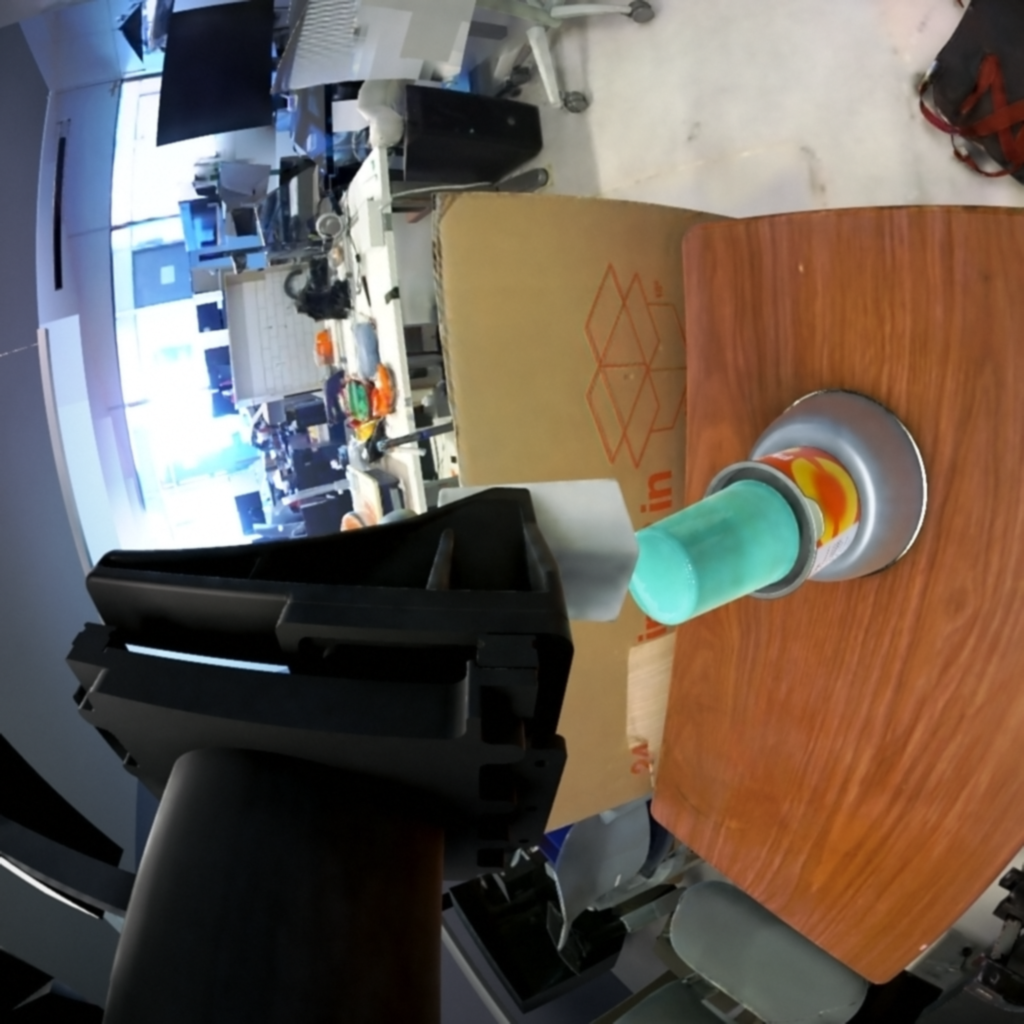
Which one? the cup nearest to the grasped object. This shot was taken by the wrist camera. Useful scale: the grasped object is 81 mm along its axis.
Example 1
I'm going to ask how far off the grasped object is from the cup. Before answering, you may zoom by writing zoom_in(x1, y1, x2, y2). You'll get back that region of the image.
zoom_in(460, 400, 790, 730)
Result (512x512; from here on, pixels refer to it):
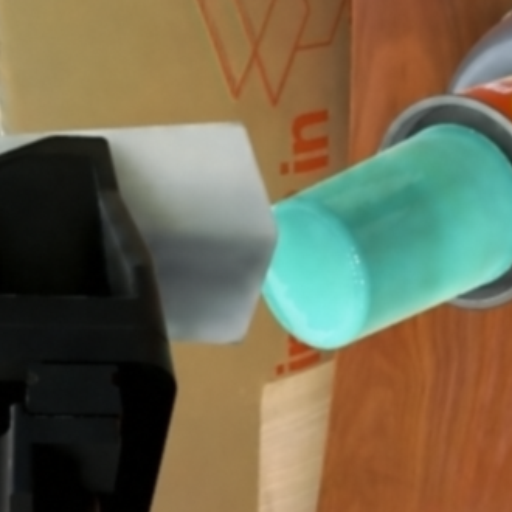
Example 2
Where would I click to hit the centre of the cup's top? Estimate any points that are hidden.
[305, 276]
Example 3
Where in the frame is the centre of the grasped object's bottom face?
[244, 233]
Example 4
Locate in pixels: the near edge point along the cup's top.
[357, 257]
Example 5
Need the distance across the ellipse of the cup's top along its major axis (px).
156 px
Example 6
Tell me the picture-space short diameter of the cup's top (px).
103 px
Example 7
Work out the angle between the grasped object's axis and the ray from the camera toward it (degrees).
73 degrees
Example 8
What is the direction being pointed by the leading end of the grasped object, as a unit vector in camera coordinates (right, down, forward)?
[1.00, 0.01, 0.08]
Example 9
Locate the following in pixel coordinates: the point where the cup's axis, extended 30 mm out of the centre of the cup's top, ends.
[210, 317]
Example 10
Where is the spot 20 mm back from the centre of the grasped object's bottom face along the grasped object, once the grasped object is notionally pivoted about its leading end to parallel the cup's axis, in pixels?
[170, 259]
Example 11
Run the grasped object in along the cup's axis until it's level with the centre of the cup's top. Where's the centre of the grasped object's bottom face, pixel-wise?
[312, 207]
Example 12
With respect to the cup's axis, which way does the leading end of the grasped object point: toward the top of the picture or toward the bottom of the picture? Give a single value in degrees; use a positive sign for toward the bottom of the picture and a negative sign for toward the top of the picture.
+20
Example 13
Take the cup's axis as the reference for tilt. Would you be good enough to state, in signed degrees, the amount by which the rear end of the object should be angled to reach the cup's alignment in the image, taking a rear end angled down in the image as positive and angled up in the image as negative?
+20°
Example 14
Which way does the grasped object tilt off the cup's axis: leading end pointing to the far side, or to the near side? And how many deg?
near side, 20 degrees
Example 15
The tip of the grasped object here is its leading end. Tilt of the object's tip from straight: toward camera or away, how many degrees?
Toward, 20°
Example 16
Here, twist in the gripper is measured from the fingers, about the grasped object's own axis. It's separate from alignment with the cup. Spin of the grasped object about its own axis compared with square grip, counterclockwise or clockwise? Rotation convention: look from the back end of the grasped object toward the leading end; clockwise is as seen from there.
clockwise
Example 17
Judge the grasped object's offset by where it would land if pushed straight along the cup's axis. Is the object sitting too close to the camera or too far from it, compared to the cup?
Too close
